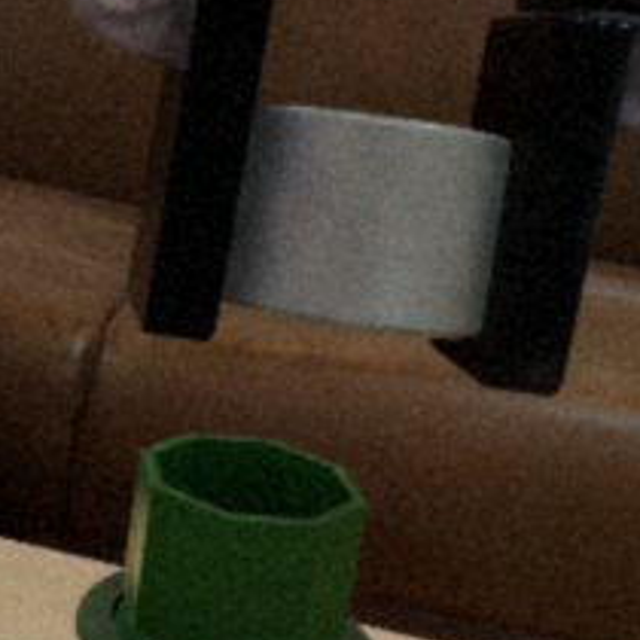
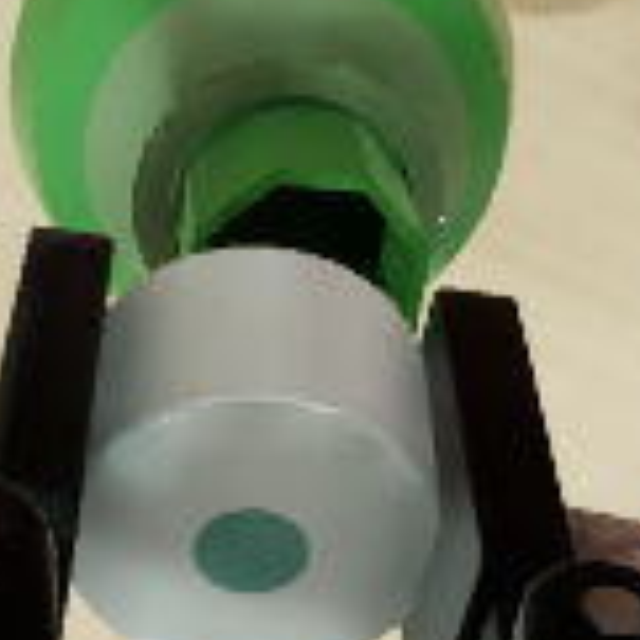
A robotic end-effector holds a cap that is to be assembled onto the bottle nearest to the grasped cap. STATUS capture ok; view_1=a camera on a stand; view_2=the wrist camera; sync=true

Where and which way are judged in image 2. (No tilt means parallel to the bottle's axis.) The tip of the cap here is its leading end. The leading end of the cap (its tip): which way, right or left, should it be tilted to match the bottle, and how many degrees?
Left, 6°
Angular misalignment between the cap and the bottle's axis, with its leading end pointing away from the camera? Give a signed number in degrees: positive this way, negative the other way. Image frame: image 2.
-9
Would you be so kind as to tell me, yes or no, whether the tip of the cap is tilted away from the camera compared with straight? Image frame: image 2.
No
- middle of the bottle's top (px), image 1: (250, 476)
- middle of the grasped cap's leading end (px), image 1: (332, 313)
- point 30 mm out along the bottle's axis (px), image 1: (291, 207)
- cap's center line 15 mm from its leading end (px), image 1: (355, 173)
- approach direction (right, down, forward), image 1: [-0.09, 0.96, 0.25]
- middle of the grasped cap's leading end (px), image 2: (252, 386)
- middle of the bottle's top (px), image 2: (307, 284)
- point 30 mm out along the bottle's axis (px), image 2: (343, 443)
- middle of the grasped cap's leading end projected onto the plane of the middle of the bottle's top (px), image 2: (239, 293)
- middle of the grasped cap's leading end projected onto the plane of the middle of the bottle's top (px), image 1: (306, 475)
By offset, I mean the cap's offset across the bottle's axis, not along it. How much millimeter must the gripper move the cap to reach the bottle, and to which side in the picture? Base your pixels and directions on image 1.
5.8 mm to the left
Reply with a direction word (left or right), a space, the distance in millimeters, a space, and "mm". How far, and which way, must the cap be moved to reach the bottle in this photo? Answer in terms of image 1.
left 5.8 mm
